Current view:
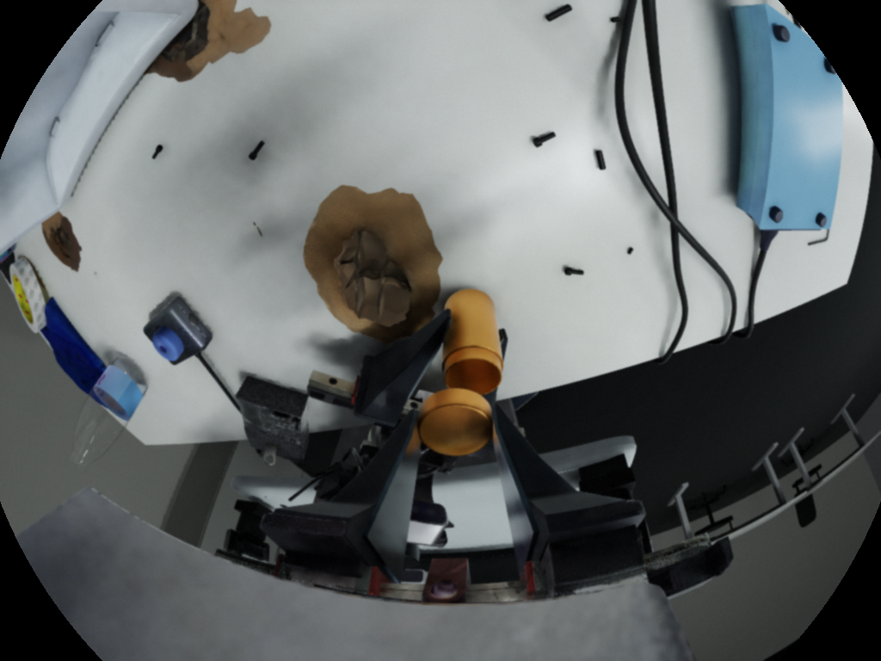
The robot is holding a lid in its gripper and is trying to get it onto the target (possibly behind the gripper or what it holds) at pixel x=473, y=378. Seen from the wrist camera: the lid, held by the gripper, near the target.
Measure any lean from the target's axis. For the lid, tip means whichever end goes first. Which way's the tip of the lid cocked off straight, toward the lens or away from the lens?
Away
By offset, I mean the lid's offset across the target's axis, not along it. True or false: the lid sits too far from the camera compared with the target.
False
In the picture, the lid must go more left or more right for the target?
More right
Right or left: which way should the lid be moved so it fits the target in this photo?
right
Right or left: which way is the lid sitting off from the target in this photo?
left
